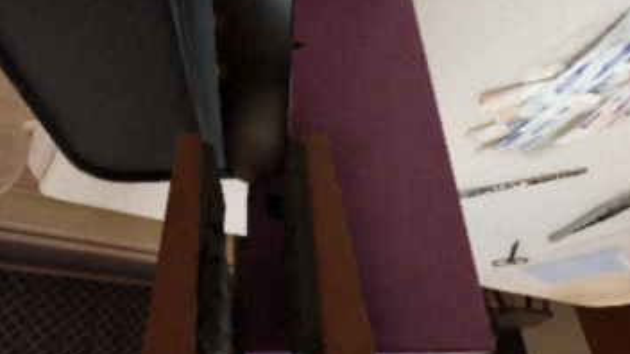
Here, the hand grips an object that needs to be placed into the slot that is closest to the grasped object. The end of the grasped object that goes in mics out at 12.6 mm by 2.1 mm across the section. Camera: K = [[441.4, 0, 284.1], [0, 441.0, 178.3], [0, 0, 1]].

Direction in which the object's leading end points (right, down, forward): [-0.04, 0.65, 0.76]
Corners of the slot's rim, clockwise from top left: [266, 194], [335, 194], [337, 218], [266, 218]
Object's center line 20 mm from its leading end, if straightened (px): [254, 124]
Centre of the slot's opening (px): [301, 206]
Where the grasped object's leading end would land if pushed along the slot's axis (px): [257, 206]
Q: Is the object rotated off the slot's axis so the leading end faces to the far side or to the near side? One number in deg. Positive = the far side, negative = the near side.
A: -11.9
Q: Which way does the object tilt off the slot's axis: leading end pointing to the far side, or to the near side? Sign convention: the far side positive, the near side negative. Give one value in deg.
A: -11.9
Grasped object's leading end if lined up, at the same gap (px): [306, 178]
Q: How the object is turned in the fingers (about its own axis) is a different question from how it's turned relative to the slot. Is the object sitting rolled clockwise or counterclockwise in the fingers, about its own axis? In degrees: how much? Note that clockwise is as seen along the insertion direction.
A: Clockwise, 0.4°
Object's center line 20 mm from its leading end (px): [255, 107]
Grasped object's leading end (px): [256, 179]
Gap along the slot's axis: 14 mm
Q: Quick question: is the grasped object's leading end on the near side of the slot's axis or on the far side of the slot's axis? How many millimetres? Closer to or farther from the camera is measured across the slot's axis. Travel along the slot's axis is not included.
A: Near side, 1 mm
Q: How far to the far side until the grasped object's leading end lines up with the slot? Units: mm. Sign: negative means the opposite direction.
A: 1
